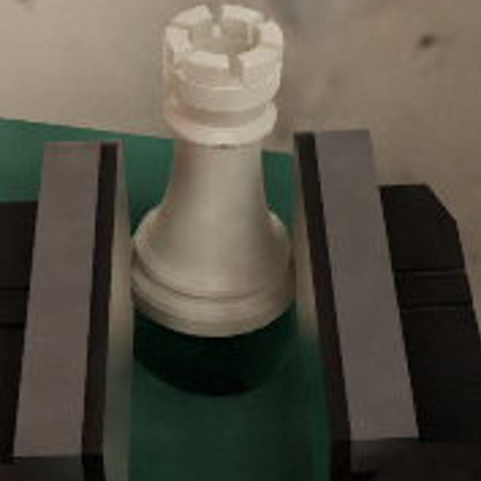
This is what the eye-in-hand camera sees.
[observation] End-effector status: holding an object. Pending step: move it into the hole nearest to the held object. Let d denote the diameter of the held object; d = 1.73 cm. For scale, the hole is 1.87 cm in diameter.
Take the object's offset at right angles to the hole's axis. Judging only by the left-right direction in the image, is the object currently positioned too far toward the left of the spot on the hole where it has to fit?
Yes
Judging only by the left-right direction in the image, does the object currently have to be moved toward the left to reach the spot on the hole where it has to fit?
No
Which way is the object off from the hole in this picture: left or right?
left
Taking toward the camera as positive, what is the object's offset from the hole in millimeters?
2.6 mm
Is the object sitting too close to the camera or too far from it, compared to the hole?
Too close
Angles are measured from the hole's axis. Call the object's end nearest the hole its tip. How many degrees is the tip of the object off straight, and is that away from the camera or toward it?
10°, toward the camera
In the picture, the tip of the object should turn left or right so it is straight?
left
